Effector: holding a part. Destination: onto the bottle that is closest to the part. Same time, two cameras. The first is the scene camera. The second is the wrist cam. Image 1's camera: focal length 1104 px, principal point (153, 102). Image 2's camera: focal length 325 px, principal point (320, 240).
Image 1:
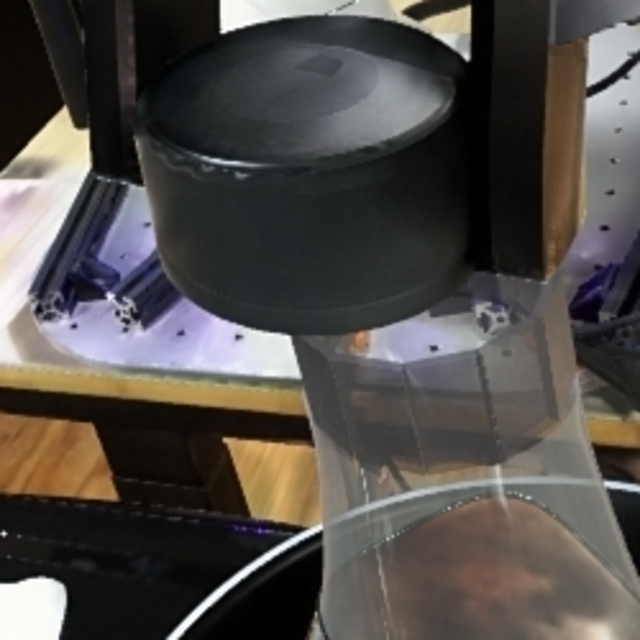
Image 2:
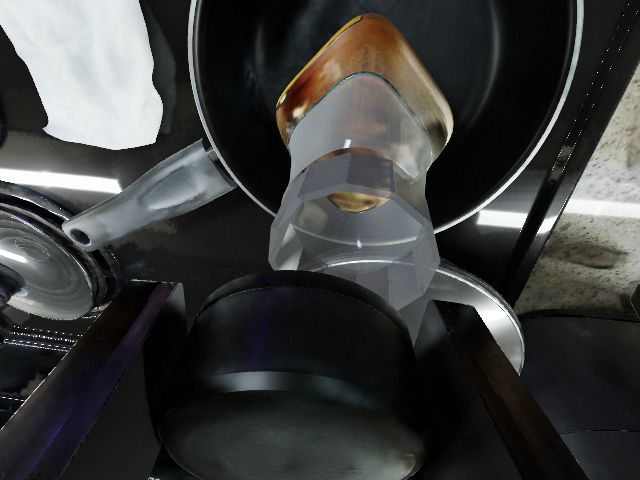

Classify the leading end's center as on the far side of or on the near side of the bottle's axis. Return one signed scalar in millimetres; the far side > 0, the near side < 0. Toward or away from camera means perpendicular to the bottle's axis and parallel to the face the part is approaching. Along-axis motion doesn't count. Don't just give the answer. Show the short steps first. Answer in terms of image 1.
Image 1: leading end at (318, 230), bottle at (415, 278)
Image 2: leading end at (305, 342), bottle at (350, 261)
Let g be the gap along the axis, d the offset away from image 1's camera, and s the offset to the right in image 1
s ≈ -10.0 mm
In image 1 it looks 7.4 mm out along the axis: 0.82 g + 0.58 d + 0.02 s = 7.4
In image 2 it looks 16.2 mm out along the axis: 0.64 g - 0.71 d - 0.29 s = 16.2
Solving: g = 13.8 mm, d = -6.3 mm
=> -6.3
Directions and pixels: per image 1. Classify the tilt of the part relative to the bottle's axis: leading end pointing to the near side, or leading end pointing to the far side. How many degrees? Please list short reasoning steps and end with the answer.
Leading end at (318, 230)
10 mm back along its center line: (309, 156)
If it were straight, that would be at (300, 156)
The difference has a component of 1.5 px to the near side
At about 4.16 px/mm, that's 1.5 / 4.16 = 0.4 mm
Its back end leans asin(0.4 / 10) = 2° that way, so its leading end points to the far side
=> far side, 2°
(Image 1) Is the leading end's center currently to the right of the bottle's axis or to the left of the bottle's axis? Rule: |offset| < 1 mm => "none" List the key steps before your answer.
Leading end at (318, 230), bottle at (415, 278)
Gap along the axis ≈ 13.8 mm
Pushed straight on, it lands at (342, 323)
Its miss has a component of 81.8 px left
Scale that way ≈ 8.16 px/mm
Offset = 81.8 / 8.16 = 10.0 mm
=> left
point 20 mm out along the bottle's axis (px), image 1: (386, 141)
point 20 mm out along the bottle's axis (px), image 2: (342, 343)
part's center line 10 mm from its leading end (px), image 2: (301, 394)
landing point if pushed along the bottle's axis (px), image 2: (316, 291)
